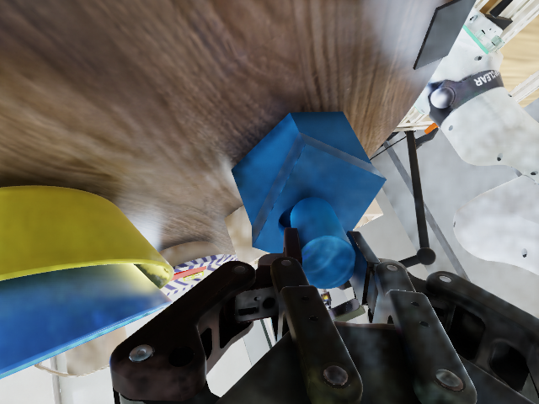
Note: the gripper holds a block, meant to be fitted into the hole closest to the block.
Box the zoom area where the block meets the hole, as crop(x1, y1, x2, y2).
crop(220, 170, 400, 350)
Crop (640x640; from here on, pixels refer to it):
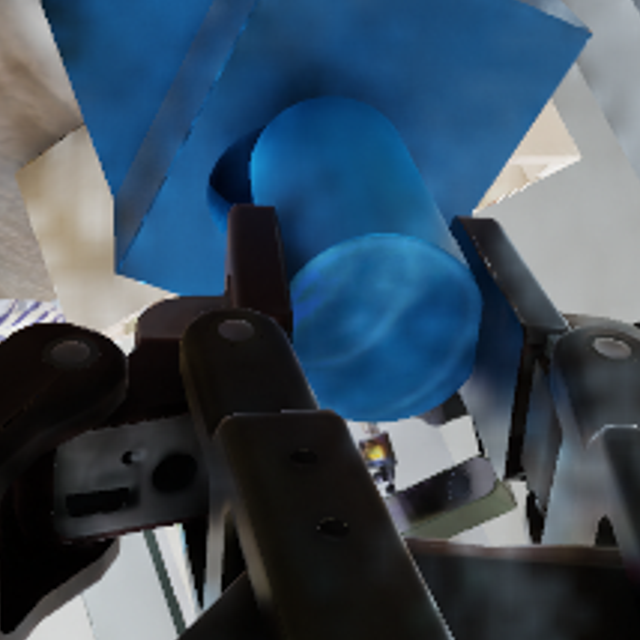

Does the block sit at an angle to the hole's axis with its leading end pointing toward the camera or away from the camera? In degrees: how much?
away, 9 deg

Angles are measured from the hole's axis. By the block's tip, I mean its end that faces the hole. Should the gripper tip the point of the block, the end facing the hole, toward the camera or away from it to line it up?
Toward the camera

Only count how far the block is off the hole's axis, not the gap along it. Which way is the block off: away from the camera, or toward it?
toward

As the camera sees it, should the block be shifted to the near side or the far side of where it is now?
the far side

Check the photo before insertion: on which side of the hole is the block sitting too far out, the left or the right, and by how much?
The right, 9.0 mm
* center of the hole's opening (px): (285, 191)
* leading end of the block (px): (328, 169)
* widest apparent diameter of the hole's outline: 158 px
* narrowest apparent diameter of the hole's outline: 132 px
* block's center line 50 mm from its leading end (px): (368, 297)
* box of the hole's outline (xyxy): [207, 122, 364, 256]
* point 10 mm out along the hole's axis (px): (293, 219)
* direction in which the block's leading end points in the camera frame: [0.01, -0.32, 0.95]
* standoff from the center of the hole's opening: 5.4 mm
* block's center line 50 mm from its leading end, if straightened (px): (388, 340)
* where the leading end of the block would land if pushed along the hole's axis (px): (323, 155)
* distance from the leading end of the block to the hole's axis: 10.6 mm
